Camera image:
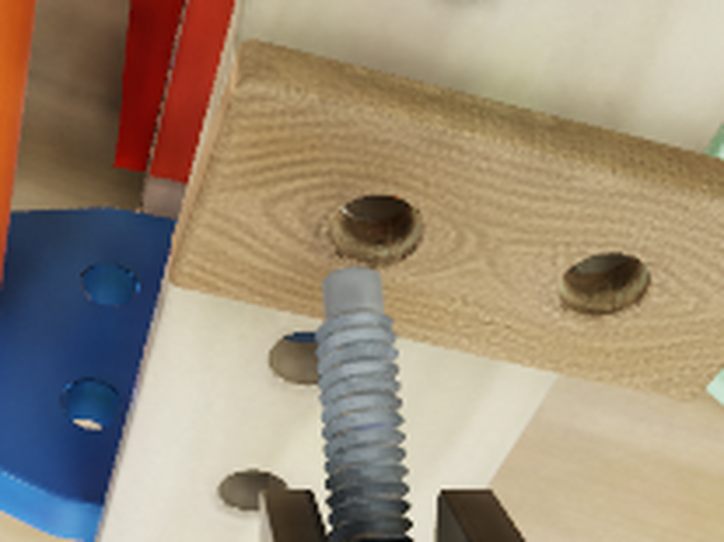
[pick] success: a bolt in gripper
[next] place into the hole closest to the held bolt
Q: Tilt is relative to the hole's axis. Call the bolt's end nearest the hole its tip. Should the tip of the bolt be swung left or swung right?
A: It should be swung right.

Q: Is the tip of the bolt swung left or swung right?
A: It's swung left.

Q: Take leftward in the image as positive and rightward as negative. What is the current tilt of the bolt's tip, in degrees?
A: 2°

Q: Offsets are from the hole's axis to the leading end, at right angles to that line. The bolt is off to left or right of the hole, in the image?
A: Left

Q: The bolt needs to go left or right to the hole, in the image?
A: Right

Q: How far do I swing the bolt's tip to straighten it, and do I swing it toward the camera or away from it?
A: 20°, away from the camera

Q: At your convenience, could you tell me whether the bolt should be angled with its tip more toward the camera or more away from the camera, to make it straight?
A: Away
